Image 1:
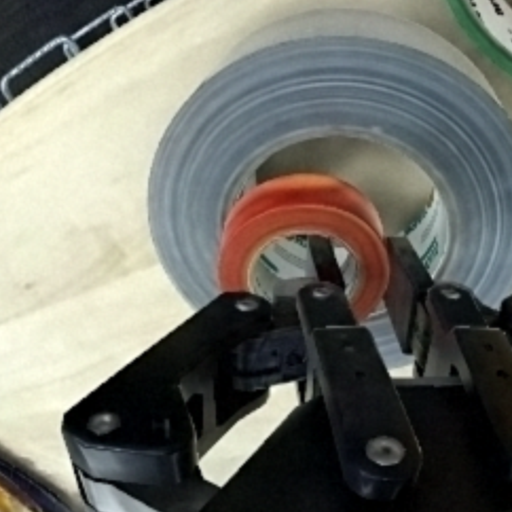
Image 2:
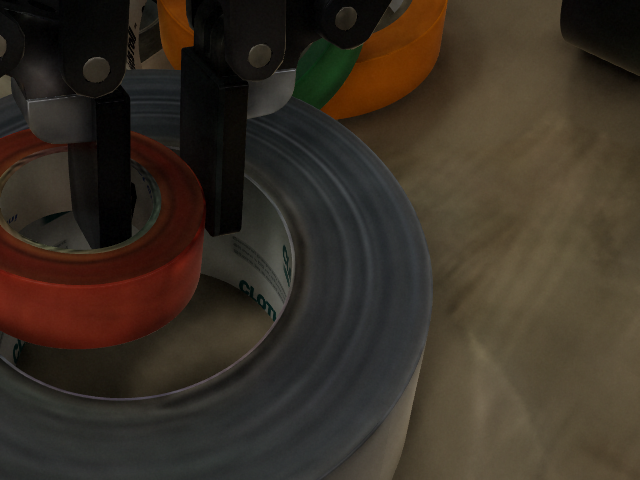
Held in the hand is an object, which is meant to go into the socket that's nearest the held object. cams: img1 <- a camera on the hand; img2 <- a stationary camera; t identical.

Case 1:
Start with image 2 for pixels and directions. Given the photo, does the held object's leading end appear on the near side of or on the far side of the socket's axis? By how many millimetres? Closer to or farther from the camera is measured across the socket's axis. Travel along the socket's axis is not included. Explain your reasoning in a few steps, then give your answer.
Image 2: leading end at (80, 258), socket at (133, 258)
Image 1: leading end at (303, 244), socket at (339, 237)
Let g be the gap along the axis, d the offset away from image 2's camera, and s the offset to the right in image 2
s ≈ -11.6 mm
In image 2 it looks 1.7 mm out along the axis: 0.65 g + 0.76 d + 0.03 s = 1.7
In image 1 it looks 3.4 mm out along the axis: 0.57 g - 0.81 d + 0.14 s = 3.4
Solving: g = 5.7 mm, d = -2.2 mm
Answer: near side, 2.2 mm

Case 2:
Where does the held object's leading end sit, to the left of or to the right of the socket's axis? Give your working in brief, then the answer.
Leading end at (80, 258), socket at (133, 258)
Gap along the axis ≈ 5.7 mm
Pushed straight in, it lands at (84, 274)
Its miss has a component of 51.4 px left
Scale that way ≈ 4.42 px/mm
Offset = 51.4 / 4.42 = 11.6 mm
Answer: left

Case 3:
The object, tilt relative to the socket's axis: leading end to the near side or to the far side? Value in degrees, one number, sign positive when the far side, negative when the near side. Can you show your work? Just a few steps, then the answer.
If it were straight, the object would be seen about 41° from end-on
It's seen about 45° from end-on
Its rear end leans 45 - 41 = 4° to the far side, so its leading end points to the near side
Answer: -4

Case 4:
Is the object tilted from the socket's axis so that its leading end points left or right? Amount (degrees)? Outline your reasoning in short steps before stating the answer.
Leading end at (80, 258)
10 mm back along its center line: (80, 226)
If it were straight, that would be at (74, 229)
The difference has a component of 7.1 px right
At about 4.74 px/mm, that's 7.1 / 4.74 = 1.5 mm
Its rear end leans asin(1.5 / 10) = 9° that way, so its leading end points left
Answer: left, 9 degrees
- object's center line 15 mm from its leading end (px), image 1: (305, 271)
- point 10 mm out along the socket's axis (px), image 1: (337, 254)
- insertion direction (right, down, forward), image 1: [0.13, -0.64, 0.75]
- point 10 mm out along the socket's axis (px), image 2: (129, 229)
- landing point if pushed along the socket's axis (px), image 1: (304, 234)

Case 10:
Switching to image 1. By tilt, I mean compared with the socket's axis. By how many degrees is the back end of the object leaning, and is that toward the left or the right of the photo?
9°, toward the right.

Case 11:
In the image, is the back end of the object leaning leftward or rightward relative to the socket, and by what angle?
Rightward, 9°
